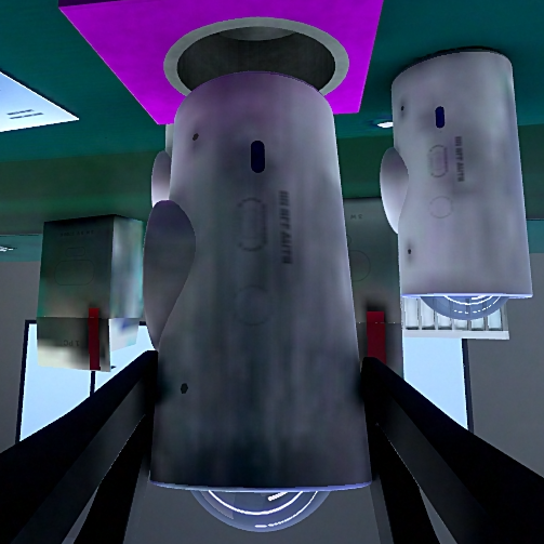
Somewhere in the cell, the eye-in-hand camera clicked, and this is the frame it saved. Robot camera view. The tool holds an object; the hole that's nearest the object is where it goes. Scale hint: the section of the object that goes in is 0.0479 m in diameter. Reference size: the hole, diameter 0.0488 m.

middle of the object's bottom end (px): (253, 125)
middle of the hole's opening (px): (255, 73)
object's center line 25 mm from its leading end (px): (254, 197)
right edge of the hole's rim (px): (334, 72)
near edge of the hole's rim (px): (255, 26)
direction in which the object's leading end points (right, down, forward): [0.00, -0.91, 0.41]
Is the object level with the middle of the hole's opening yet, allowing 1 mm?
no
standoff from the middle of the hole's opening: 16.9 mm
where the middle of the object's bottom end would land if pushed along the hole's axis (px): (253, 73)
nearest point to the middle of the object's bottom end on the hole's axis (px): (255, 125)
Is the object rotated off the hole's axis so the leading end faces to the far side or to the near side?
far side
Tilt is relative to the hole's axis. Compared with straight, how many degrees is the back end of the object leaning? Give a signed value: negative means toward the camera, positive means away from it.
-15°
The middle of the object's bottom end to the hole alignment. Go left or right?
right
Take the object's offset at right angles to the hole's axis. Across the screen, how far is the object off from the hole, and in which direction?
0.6 mm to the left
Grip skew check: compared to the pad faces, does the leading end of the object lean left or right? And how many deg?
2° left
